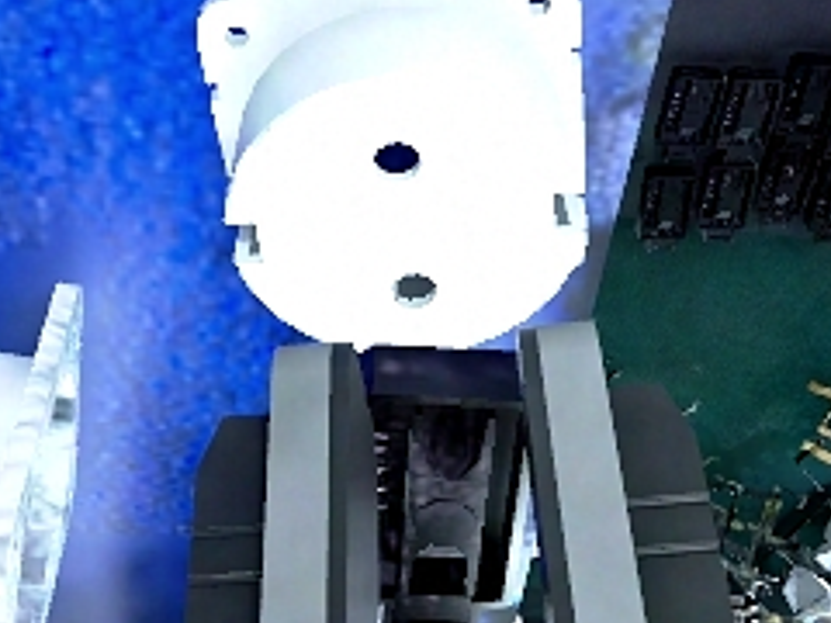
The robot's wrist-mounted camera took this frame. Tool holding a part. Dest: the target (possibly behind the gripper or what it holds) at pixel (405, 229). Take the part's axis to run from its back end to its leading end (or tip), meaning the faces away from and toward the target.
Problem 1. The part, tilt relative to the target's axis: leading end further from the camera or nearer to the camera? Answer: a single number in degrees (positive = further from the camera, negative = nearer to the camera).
5
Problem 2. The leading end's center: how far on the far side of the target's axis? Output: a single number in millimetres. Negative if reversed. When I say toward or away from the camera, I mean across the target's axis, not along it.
11.6
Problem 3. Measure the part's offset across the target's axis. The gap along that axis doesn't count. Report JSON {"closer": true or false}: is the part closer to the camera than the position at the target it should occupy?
{"closer": false}
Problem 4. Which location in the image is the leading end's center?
[434, 471]
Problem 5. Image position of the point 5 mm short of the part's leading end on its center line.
[435, 506]
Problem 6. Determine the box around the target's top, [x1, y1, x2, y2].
[226, 78, 584, 357]
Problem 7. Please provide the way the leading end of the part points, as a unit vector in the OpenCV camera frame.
[0.04, -0.54, 0.84]
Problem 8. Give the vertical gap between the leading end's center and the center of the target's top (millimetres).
25.9 mm
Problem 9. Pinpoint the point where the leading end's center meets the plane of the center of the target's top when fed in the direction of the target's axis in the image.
[425, 303]
